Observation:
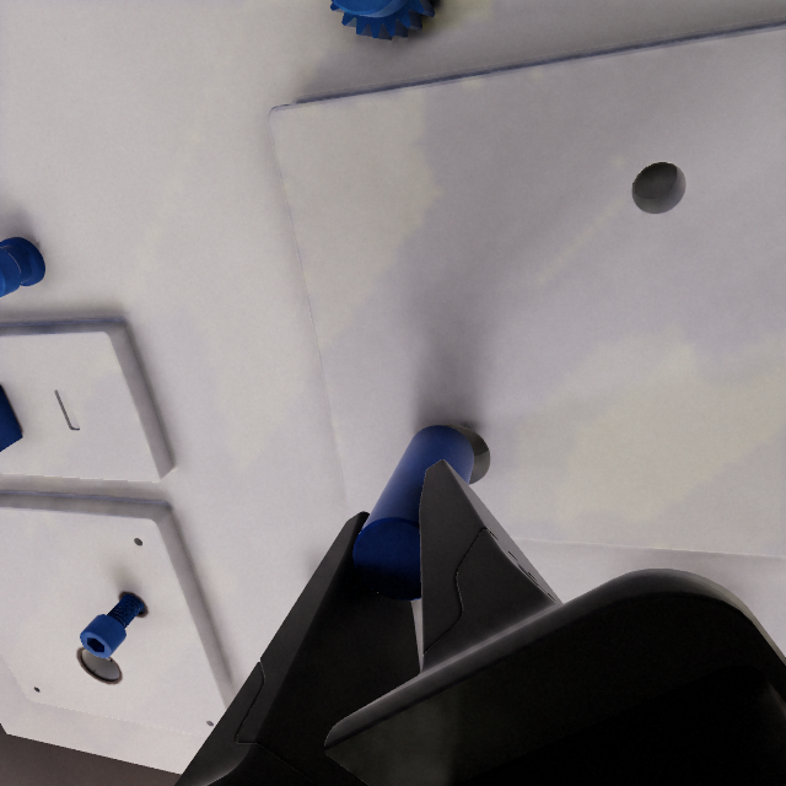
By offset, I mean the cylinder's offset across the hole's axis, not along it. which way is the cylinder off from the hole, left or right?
left

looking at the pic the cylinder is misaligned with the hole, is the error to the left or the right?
to the left

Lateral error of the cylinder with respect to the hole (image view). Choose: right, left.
Left

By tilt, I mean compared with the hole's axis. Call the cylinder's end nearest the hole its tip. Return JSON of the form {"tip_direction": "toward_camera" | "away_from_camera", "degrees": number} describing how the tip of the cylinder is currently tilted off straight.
{"tip_direction": "away_from_camera", "degrees": 13}
